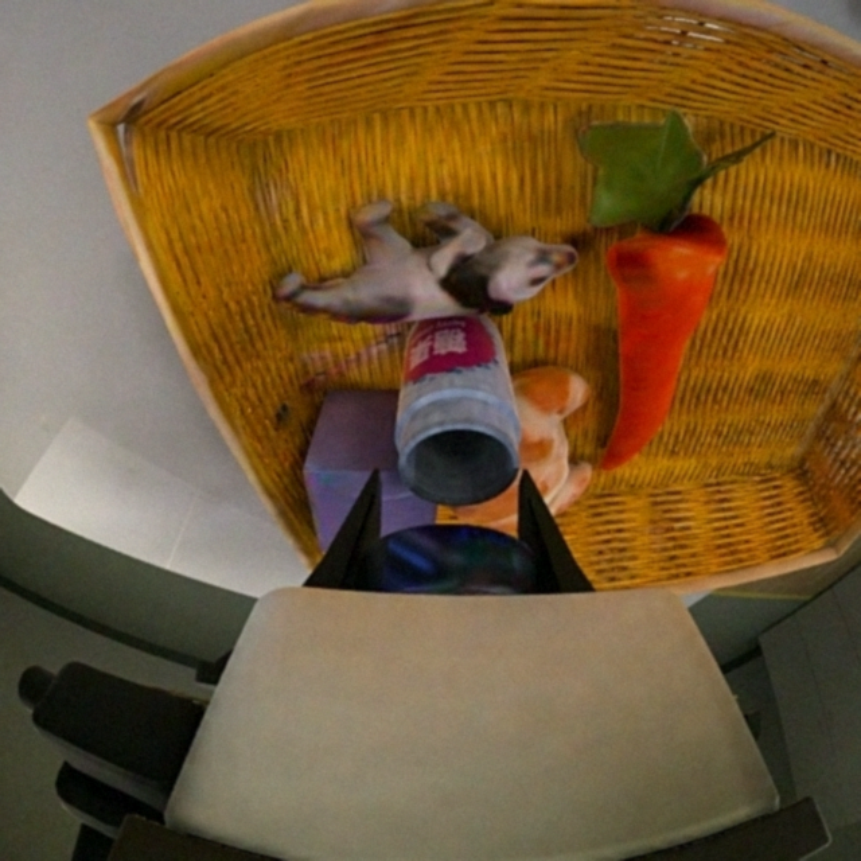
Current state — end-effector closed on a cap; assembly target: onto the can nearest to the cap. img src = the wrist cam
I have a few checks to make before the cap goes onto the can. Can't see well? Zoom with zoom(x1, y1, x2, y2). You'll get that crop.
zoom(310, 300, 640, 630)
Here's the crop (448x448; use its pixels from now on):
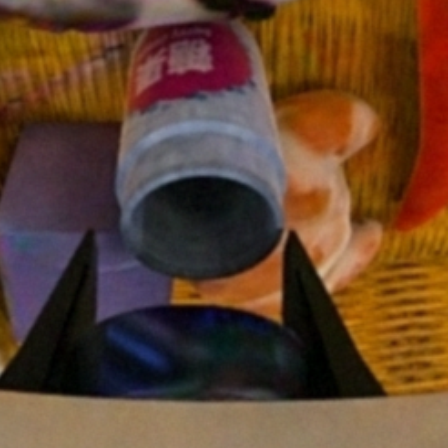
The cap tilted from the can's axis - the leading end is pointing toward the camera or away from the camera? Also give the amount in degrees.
Toward, 4°
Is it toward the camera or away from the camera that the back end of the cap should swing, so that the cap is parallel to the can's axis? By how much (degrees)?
Toward, 4°
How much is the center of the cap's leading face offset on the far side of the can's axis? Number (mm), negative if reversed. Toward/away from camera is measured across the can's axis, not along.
5.6
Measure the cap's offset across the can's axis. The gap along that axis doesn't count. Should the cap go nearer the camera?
Yes
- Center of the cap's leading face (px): (189, 361)
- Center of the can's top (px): (202, 230)
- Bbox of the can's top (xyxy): [120, 168, 285, 280]
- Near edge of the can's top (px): (202, 167)
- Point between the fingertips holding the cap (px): (190, 243)
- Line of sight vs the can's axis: 48°
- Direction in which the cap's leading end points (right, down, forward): [0.04, -0.73, 0.68]
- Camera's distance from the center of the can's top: 14.5 cm
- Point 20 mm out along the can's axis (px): (205, 297)
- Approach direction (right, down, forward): [0.02, -0.67, 0.74]
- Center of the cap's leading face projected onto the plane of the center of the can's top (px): (188, 245)
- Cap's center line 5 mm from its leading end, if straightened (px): (189, 382)
